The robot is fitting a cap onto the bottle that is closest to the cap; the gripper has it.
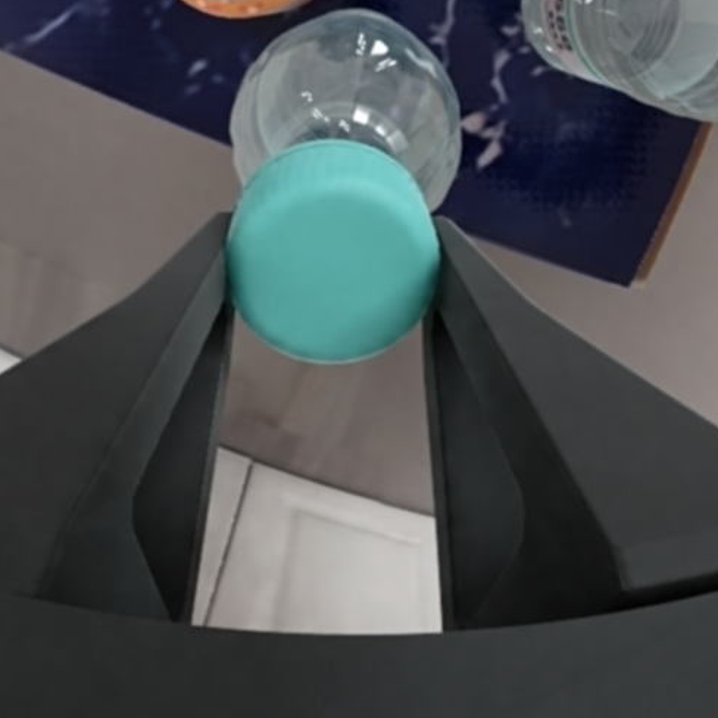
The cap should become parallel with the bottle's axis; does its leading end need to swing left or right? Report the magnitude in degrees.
right, 4°
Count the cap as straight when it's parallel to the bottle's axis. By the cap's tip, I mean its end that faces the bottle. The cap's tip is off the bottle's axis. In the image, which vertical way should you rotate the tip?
Down
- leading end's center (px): (330, 233)
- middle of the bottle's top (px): (338, 178)
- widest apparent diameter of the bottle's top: 155 px
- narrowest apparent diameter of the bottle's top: 147 px
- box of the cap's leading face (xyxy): [232, 139, 428, 318]
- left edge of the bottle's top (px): (261, 176)
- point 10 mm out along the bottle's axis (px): (336, 190)
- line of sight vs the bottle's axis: 14°
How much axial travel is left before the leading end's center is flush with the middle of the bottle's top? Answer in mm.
Hard to tell when looking along the axis: probably 23 to 39 mm. A side view would settle it.
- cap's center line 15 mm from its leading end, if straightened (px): (325, 266)
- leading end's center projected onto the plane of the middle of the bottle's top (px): (339, 178)
